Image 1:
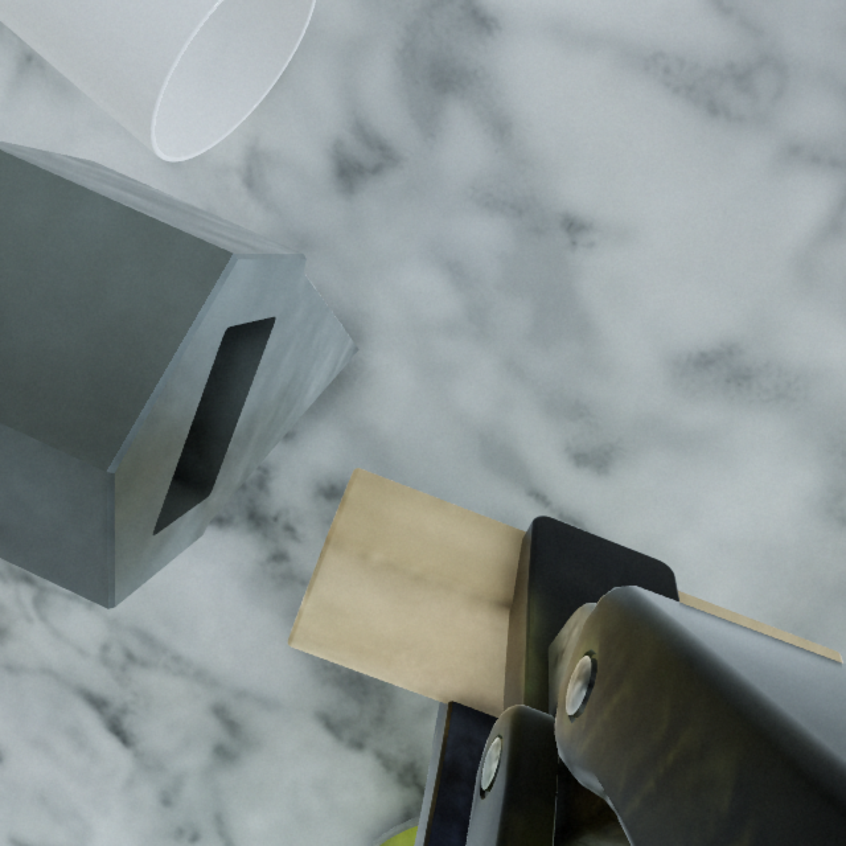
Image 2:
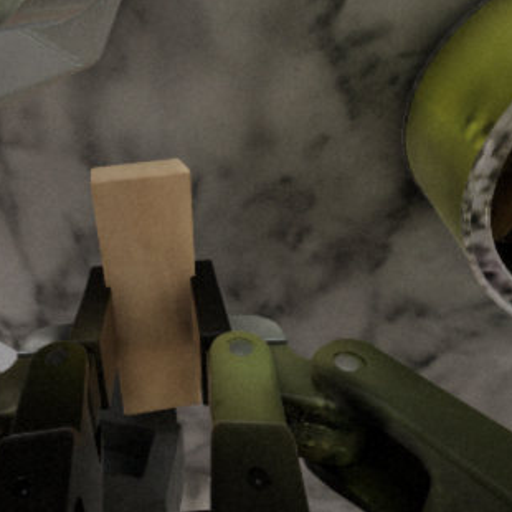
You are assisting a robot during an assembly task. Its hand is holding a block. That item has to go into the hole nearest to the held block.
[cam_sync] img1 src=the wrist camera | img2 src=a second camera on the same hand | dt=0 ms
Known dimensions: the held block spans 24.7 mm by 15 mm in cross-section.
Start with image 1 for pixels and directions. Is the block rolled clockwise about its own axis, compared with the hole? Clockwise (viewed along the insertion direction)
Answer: No

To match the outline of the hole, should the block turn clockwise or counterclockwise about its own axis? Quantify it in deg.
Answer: Clockwise, 23 degrees

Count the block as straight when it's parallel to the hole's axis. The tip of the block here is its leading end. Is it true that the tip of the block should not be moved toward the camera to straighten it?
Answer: Yes

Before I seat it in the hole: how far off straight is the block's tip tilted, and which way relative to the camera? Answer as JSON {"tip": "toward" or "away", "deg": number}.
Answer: {"tip": "toward", "deg": 5}

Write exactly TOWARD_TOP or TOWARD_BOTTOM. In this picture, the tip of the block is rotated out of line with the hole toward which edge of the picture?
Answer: TOWARD_BOTTOM

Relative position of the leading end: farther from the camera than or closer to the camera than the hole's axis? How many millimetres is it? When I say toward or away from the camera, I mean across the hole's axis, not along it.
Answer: Farther, 16.0 mm

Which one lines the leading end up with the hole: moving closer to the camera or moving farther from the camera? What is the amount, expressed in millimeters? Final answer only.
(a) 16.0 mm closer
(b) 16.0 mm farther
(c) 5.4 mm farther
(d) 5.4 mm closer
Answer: a

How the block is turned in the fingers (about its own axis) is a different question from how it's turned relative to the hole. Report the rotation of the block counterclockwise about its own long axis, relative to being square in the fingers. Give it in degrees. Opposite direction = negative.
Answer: +8
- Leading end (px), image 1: (319, 556)
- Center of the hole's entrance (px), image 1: (217, 421)
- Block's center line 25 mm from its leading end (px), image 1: (482, 617)
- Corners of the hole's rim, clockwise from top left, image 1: (226, 327), (277, 316), (210, 495), (150, 538)
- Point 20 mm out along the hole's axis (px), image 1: (360, 486)
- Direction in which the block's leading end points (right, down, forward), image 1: [-0.93, -0.36, -0.05]
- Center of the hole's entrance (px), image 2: (111, 445)
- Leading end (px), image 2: (160, 393)
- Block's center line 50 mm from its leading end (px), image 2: (146, 258)
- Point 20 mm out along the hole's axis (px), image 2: (102, 406)
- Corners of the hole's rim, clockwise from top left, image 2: (84, 416), (156, 430), (142, 479), (63, 461)
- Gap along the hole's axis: 17.5 mm
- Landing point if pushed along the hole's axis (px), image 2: (163, 426)
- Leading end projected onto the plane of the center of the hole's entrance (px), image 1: (209, 505)

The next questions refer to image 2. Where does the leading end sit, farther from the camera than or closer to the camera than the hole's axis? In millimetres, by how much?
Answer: Farther, 2.8 mm

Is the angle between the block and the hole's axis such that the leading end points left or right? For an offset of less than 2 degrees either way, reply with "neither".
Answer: neither
